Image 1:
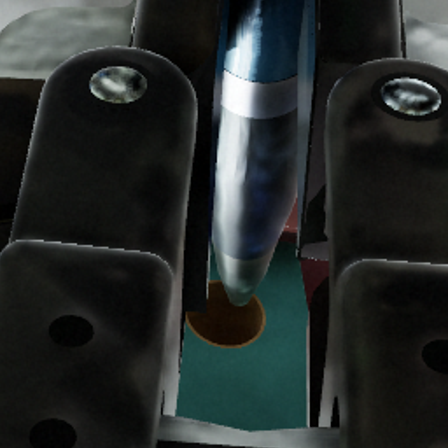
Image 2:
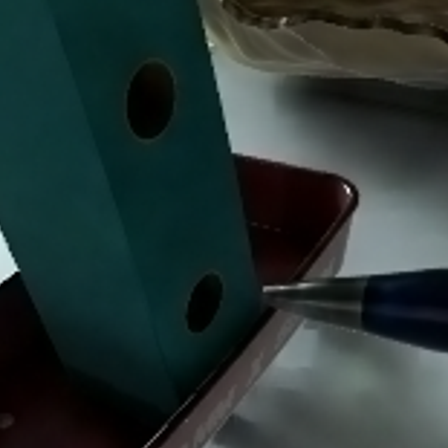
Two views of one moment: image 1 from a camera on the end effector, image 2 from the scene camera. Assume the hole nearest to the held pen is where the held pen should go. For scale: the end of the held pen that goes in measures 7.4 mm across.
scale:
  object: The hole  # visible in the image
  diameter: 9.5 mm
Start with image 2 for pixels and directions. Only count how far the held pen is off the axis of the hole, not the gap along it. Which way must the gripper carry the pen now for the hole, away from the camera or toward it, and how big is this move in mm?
Away from the camera, 3.7 mm.
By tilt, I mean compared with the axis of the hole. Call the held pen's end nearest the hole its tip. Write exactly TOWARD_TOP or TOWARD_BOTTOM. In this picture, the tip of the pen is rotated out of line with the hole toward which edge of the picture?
TOWARD_BOTTOM
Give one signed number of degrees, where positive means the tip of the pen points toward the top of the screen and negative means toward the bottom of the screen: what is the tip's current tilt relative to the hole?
-11.1
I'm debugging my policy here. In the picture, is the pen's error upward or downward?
Upward
